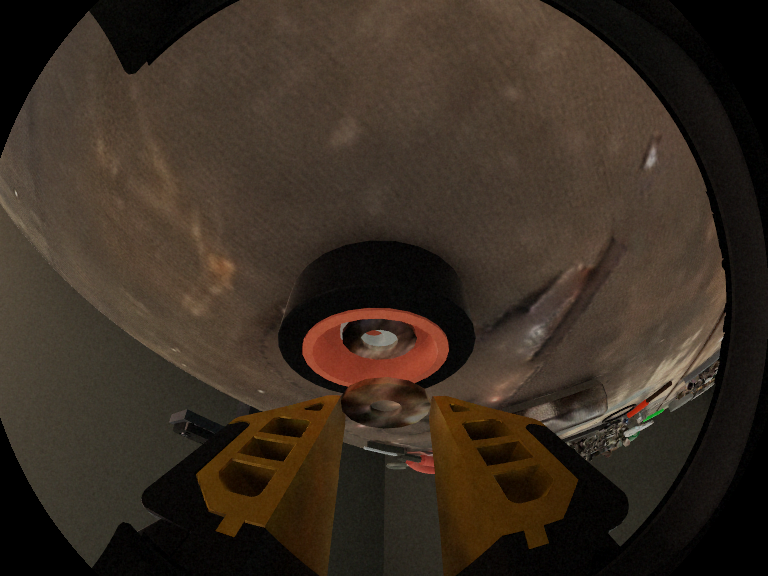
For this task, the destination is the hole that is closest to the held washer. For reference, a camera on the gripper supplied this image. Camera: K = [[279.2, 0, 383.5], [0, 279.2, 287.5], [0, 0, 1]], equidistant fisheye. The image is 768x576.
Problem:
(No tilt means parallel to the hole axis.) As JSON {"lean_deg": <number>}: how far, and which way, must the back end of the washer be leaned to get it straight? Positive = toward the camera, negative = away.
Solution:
{"lean_deg": -11}
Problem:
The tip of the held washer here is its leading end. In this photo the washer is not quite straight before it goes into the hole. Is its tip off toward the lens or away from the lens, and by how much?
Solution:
Away from the lens, 11°
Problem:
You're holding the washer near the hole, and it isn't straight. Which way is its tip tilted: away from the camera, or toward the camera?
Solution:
away
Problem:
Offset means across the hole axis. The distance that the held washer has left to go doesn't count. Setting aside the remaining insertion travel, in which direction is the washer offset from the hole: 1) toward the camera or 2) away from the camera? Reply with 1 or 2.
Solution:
2
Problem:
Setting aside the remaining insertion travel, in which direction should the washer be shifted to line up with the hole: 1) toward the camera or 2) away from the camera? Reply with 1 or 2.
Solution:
1
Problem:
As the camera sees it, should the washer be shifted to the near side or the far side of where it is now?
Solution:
the near side
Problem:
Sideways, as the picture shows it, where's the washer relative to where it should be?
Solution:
Too far right
